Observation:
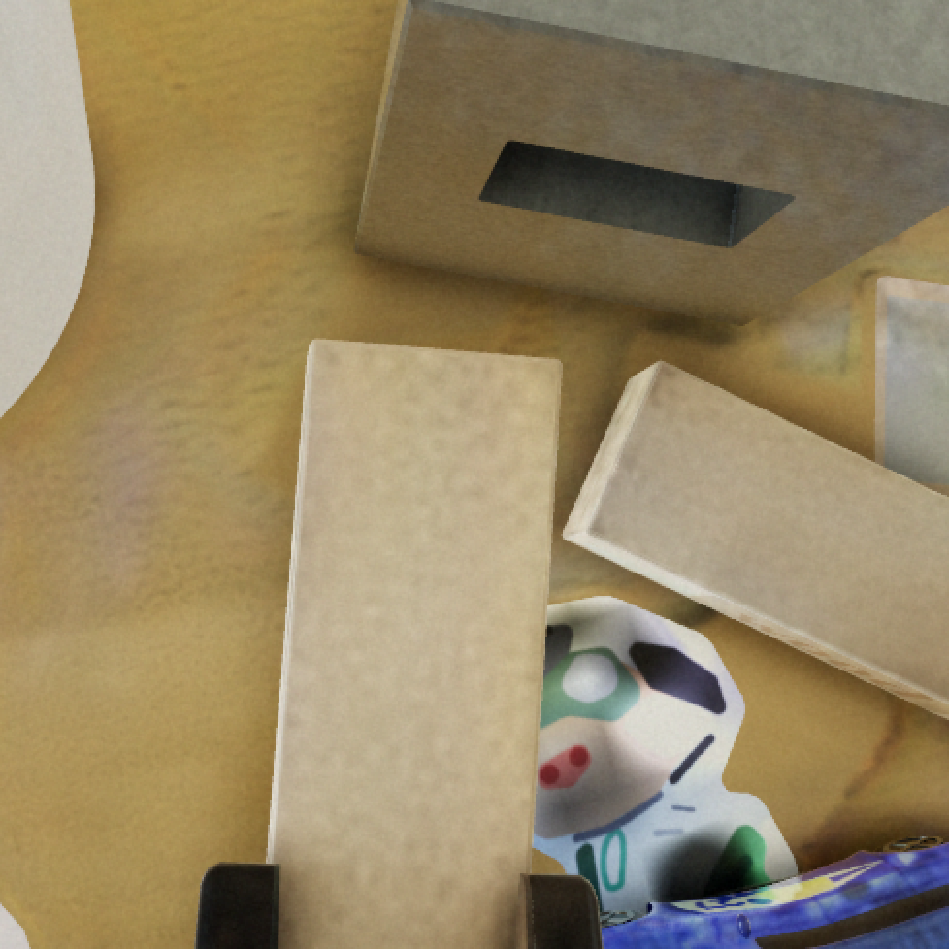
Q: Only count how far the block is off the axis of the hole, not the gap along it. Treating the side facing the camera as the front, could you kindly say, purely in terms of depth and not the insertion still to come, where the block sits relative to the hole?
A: In front of it
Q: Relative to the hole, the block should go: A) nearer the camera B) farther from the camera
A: B
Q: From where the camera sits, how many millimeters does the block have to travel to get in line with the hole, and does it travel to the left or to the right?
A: 18 mm, to the right
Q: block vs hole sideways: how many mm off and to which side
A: 18 mm, left
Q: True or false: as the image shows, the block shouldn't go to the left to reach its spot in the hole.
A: True
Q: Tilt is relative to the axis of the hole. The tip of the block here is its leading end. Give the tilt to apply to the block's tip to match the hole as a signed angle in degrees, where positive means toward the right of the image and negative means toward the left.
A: +5°
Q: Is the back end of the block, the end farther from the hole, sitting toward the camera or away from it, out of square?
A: Away from it
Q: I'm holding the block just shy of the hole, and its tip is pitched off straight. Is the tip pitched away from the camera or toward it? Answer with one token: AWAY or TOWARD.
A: TOWARD
